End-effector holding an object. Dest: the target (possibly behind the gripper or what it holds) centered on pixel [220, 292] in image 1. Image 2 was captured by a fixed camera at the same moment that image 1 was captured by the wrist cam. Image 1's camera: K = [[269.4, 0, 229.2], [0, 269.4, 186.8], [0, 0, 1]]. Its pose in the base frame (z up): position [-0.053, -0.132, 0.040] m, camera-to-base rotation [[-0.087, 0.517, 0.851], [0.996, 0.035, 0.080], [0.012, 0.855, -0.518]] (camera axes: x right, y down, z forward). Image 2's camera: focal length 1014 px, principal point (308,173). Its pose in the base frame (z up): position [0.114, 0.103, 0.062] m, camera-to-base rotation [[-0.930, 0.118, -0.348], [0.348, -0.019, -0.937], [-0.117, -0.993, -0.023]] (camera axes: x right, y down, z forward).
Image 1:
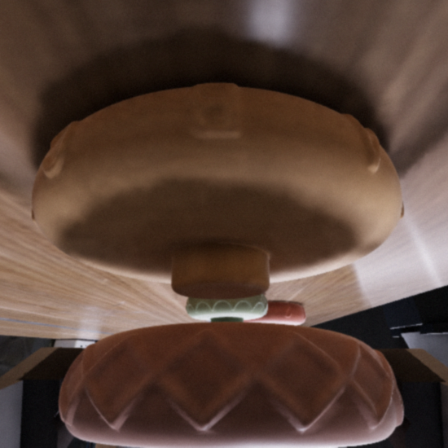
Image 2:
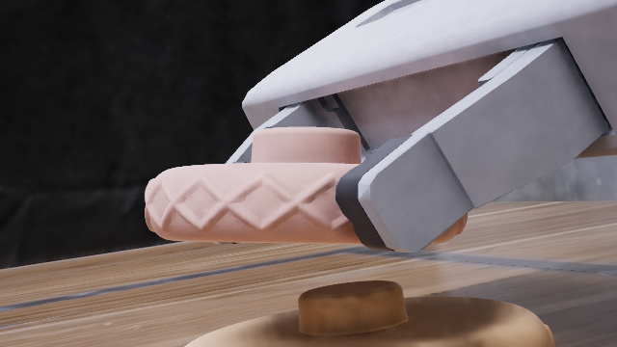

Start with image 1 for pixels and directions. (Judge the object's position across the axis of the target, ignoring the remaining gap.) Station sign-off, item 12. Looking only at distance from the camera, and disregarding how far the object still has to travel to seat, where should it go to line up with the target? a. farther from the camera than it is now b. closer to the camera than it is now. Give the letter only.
b
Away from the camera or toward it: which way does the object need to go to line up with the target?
toward
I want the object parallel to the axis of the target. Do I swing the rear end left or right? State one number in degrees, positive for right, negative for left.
+1.0
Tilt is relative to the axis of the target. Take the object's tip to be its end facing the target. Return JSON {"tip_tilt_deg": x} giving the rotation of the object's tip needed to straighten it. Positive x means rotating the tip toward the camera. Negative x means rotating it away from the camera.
{"tip_tilt_deg": 8.5}
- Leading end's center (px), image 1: (230,351)
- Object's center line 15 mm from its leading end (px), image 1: (230,425)
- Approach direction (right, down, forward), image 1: [-0.01, -0.86, 0.52]
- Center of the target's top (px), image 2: (349,288)
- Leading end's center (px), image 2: (305,241)
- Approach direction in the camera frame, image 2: [0.12, 0.99, 0.02]
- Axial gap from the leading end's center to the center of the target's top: 13 mm
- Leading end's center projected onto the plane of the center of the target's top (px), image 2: (312,297)
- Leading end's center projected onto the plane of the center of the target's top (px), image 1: (229,299)
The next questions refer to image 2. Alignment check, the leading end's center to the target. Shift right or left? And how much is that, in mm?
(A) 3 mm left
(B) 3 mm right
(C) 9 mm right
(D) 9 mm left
C
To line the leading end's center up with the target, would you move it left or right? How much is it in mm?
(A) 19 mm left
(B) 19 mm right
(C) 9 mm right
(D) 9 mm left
C
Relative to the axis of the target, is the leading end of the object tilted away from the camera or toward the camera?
Toward
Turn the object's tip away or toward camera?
away
